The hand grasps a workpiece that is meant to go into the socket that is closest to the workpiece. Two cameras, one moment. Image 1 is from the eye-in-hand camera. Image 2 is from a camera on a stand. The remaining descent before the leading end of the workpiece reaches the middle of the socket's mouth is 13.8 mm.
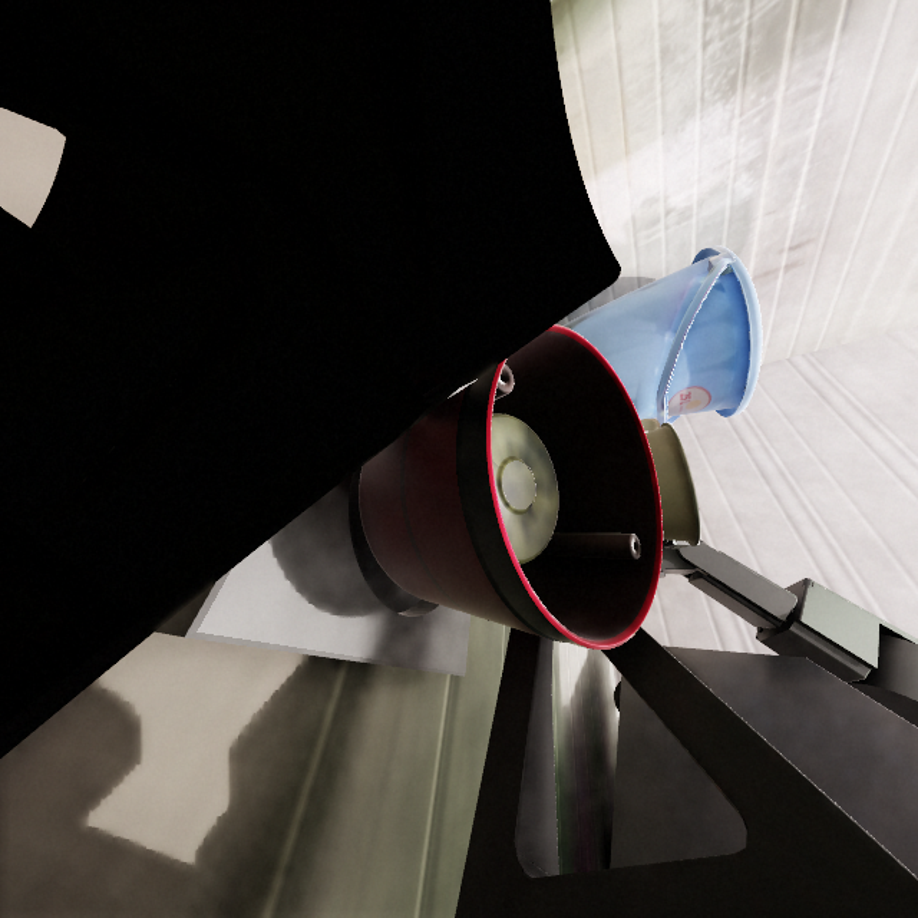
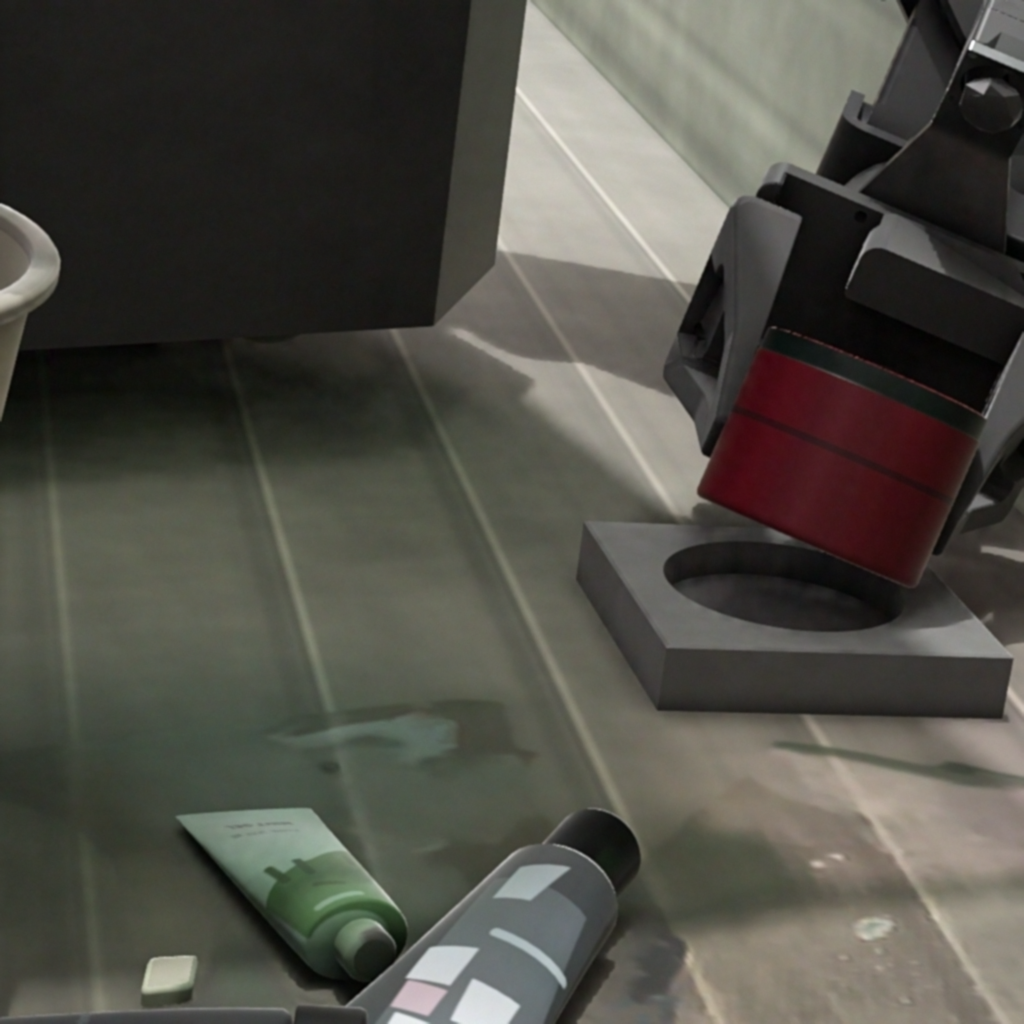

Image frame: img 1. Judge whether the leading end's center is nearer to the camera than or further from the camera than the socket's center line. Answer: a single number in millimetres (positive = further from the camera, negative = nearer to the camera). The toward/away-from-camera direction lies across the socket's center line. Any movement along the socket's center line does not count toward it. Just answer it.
-1

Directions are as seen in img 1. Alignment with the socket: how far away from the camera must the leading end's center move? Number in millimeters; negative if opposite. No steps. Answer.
1

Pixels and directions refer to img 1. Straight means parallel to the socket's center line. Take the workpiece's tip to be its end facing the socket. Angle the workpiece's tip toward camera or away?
toward

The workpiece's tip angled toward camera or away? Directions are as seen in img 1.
away

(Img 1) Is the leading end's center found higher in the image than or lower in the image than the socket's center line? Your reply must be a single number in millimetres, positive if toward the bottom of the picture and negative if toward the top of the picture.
-4
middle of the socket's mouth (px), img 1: (423, 510)
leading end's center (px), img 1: (453, 495)
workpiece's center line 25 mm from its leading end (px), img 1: (508, 486)
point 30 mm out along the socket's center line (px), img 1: (501, 500)
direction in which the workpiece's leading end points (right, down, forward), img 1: [-0.62, 0.19, 0.76]
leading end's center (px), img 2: (804, 542)
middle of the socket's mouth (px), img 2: (783, 584)
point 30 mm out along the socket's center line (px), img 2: (800, 483)
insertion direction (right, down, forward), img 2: [-0.12, 0.94, 0.33]
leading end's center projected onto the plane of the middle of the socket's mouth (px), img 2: (796, 588)
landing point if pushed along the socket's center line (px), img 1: (420, 500)

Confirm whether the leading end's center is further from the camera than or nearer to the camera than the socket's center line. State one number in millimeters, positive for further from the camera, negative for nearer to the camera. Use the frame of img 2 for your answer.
-1

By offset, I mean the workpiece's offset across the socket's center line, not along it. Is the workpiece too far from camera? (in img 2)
No
